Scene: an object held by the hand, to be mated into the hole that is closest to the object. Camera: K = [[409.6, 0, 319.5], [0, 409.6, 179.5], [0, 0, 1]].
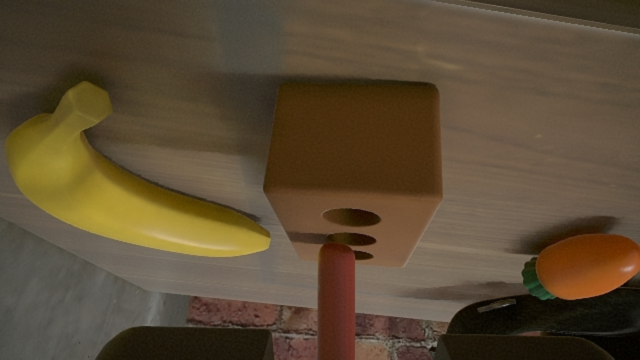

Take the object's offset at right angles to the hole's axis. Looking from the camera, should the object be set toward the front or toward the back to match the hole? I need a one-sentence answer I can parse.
It should be set toward the front.

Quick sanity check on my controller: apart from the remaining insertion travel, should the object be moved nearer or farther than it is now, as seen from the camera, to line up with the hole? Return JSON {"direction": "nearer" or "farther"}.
{"direction": "nearer"}

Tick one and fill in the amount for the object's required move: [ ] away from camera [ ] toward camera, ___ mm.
Toward camera, 2.5 mm

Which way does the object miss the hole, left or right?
left

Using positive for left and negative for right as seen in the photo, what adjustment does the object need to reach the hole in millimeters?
-5.9 mm
